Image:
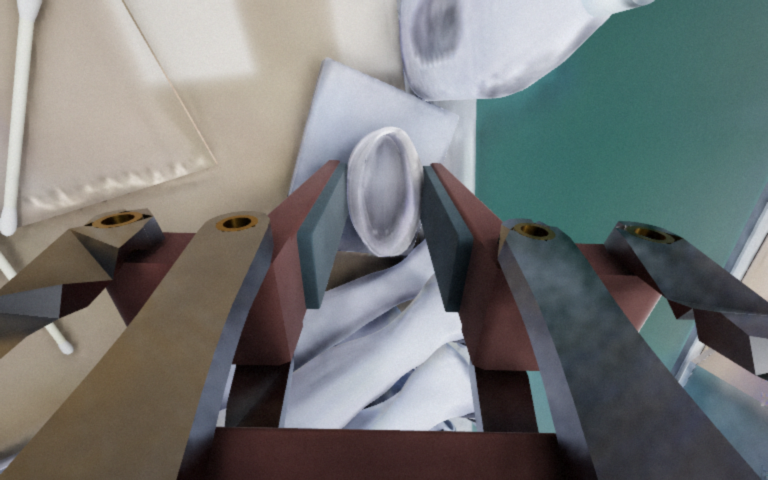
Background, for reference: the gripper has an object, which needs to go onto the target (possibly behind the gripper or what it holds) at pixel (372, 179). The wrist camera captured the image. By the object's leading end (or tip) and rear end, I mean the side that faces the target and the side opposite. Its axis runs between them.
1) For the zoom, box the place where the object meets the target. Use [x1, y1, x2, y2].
[290, 0, 640, 350]
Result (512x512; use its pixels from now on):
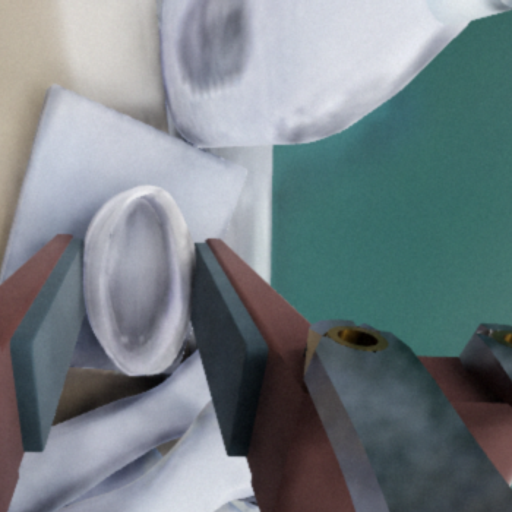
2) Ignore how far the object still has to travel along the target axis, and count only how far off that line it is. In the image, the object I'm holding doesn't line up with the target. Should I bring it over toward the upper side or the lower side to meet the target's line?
upper
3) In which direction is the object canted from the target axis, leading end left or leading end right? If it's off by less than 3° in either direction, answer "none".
right
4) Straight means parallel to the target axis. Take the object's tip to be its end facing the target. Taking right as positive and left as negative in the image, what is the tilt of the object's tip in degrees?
12°
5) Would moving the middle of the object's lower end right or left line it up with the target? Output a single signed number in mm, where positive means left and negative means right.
2.0
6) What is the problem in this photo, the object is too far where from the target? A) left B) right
B
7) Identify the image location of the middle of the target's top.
[120, 262]
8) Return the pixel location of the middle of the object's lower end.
[131, 273]
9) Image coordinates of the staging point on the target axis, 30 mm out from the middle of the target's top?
[164, 290]
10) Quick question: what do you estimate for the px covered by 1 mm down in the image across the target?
3.4
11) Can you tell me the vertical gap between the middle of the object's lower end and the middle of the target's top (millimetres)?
4.2
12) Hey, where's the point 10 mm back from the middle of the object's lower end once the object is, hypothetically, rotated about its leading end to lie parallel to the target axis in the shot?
[145, 282]
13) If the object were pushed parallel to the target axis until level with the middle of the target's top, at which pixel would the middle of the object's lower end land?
[126, 270]
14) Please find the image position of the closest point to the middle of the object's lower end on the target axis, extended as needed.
[125, 265]
